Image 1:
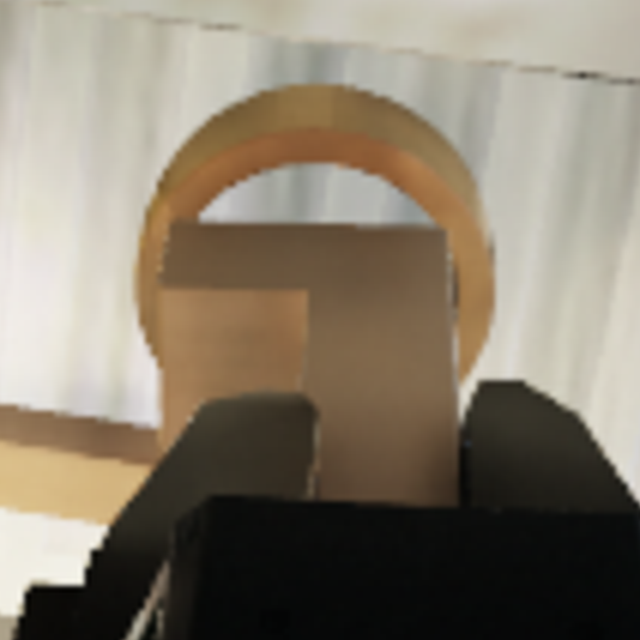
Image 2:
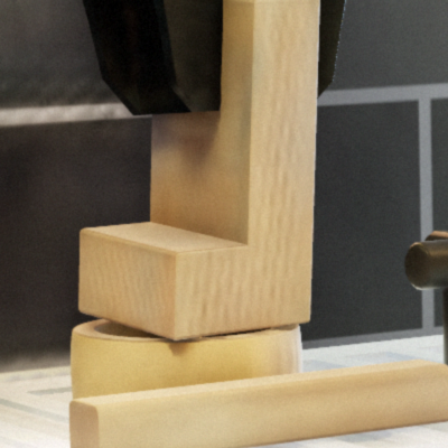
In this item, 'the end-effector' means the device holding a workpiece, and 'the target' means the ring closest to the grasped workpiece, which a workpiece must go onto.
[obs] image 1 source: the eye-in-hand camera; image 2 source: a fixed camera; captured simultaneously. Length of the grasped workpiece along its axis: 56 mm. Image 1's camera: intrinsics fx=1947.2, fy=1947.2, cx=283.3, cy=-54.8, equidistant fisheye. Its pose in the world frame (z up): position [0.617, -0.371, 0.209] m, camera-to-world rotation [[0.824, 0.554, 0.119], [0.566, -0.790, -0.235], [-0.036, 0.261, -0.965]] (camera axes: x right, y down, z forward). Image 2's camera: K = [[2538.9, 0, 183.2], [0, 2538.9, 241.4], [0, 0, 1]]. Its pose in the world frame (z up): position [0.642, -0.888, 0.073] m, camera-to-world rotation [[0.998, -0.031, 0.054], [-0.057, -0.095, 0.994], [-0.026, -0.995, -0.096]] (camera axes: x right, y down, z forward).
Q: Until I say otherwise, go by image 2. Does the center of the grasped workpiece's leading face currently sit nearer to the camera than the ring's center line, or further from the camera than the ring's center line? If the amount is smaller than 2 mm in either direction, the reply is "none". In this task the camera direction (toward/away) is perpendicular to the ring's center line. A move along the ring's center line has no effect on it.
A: Nearer

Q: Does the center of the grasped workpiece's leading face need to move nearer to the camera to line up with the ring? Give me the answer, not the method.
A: No

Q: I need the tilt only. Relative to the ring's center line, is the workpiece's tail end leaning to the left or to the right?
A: Right

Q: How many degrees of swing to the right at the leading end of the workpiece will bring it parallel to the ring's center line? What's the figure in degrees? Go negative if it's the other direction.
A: +3

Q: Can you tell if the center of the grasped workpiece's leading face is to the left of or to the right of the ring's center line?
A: Right

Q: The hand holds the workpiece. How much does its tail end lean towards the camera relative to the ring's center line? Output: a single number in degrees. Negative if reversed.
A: +4

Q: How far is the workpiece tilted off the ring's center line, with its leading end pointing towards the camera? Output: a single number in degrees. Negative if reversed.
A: -4
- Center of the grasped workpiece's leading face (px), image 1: (306, 333)
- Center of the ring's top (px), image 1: (314, 297)
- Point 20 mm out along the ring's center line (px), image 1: (310, 382)
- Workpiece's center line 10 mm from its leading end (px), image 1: (303, 383)
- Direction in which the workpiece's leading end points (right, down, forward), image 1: [0.04, -0.34, 0.94]
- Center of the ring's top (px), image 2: (185, 327)
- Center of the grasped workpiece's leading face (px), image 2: (193, 317)
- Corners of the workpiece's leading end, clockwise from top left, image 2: (77, 312), (211, 296), (311, 322), (174, 341)
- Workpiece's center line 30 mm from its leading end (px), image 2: (197, 146)
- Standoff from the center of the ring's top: 2.2 mm
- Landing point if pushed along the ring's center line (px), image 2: (194, 330)
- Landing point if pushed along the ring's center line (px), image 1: (307, 324)

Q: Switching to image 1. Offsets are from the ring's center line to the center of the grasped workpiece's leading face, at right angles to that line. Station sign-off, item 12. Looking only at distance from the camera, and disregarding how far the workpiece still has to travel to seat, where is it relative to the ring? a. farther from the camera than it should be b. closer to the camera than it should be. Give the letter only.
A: a

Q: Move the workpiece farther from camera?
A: No
